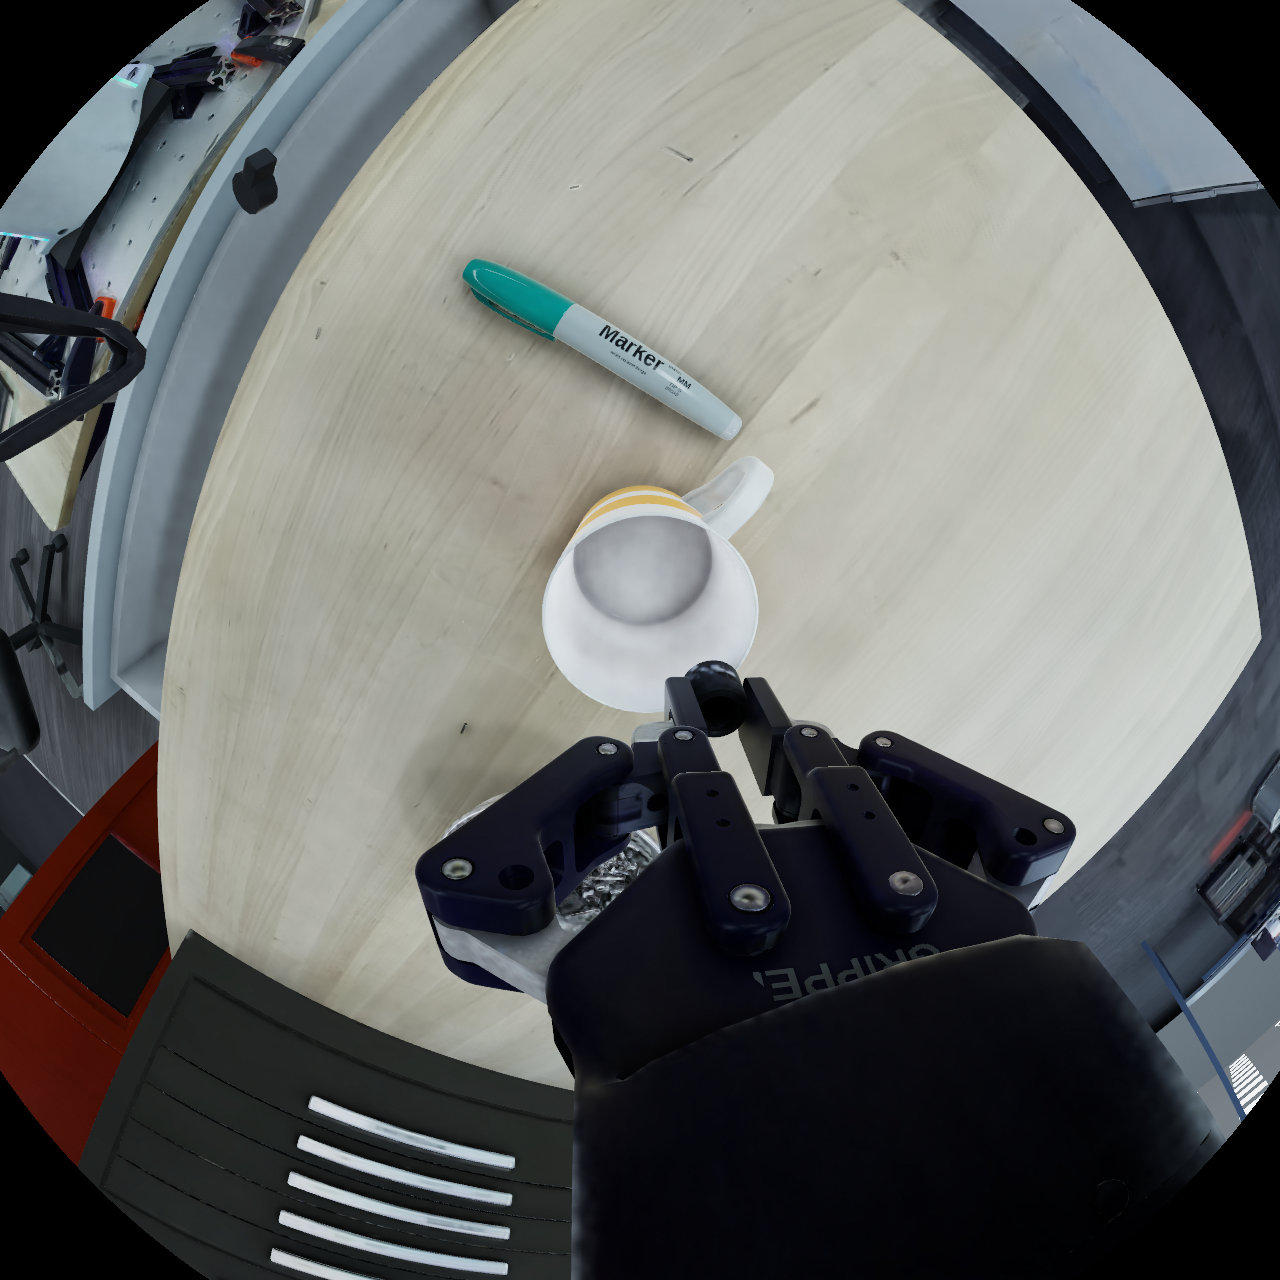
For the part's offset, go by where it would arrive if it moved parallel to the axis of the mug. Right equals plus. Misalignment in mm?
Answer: 14.6 mm

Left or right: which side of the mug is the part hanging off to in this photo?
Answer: right

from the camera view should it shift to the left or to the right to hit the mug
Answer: to the left

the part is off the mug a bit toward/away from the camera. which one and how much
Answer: away, 25.9 mm

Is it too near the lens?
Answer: No

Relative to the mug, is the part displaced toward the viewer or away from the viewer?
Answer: Away from the viewer
